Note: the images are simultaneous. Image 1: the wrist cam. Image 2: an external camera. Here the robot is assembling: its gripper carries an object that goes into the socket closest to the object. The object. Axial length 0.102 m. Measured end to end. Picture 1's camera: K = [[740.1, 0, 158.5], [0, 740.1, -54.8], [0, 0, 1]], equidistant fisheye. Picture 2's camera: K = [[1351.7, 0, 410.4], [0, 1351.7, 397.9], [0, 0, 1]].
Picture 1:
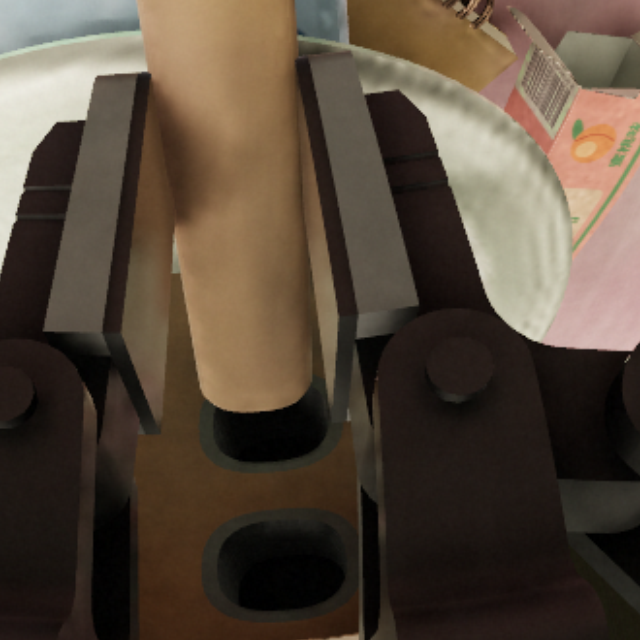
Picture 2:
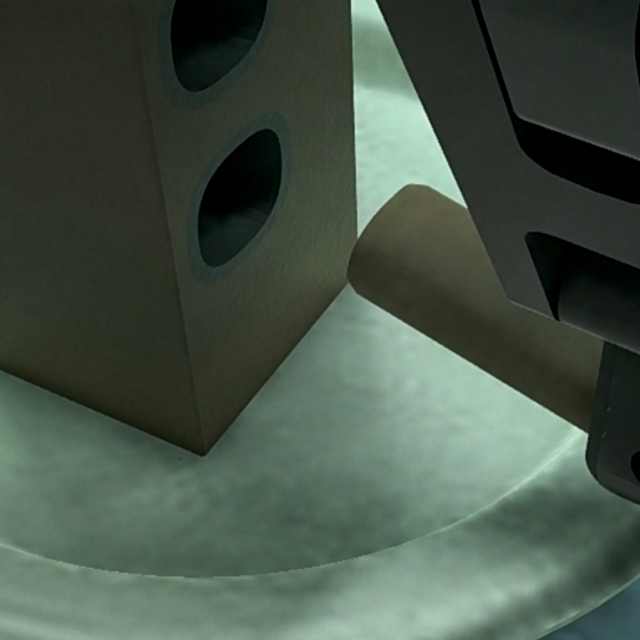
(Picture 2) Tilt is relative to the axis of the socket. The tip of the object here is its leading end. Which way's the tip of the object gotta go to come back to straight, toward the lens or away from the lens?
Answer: Away
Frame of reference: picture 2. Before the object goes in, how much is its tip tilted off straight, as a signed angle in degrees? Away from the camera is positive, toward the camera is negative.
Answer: -5°
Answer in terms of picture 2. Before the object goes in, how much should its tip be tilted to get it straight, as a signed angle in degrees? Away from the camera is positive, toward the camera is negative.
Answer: +5°
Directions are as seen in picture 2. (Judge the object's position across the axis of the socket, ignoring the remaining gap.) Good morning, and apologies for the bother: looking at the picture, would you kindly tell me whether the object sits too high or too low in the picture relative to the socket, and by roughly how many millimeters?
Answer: Too high, by 1.9 mm
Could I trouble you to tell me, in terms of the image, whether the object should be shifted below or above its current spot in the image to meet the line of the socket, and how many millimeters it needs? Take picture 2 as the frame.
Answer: Below, 1.9 mm
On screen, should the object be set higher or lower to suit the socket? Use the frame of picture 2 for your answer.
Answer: lower
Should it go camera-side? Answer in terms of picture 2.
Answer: No.
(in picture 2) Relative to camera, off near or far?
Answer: Near
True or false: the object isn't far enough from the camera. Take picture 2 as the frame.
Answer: True
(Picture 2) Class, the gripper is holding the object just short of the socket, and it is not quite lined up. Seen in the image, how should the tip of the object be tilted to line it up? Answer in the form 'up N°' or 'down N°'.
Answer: down 11°
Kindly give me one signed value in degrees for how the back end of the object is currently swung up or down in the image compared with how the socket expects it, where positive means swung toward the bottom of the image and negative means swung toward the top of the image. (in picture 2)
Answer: +11°
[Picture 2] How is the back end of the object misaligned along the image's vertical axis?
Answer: Tilted down
